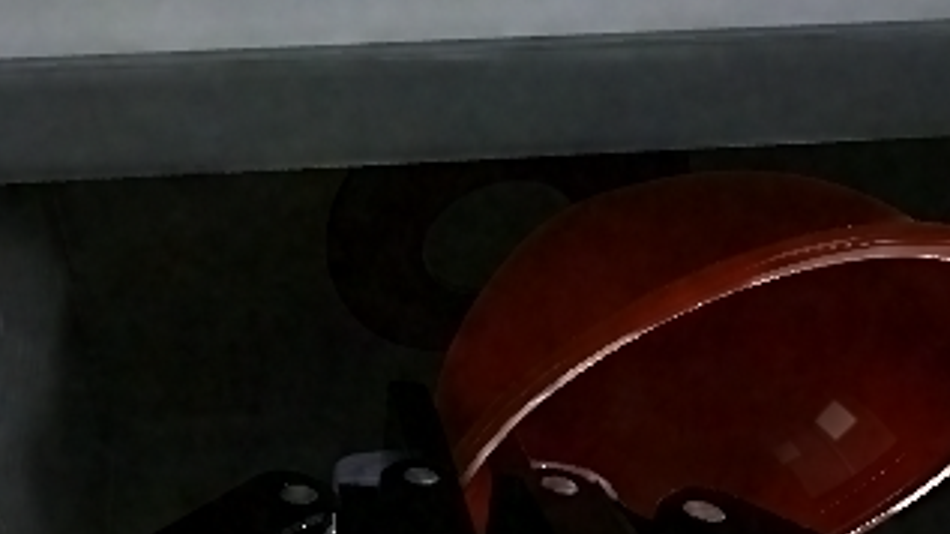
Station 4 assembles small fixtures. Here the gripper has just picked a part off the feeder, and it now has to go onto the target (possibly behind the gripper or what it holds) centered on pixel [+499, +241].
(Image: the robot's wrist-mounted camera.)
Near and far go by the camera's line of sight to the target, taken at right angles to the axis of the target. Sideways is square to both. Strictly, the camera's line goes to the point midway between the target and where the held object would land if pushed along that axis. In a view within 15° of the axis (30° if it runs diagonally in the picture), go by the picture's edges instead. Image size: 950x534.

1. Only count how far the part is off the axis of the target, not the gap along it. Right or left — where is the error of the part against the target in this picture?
Right

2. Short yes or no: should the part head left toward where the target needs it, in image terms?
Yes

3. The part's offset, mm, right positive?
16.9 mm

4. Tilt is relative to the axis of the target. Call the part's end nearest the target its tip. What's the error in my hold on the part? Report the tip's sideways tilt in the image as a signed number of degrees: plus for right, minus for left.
-6°
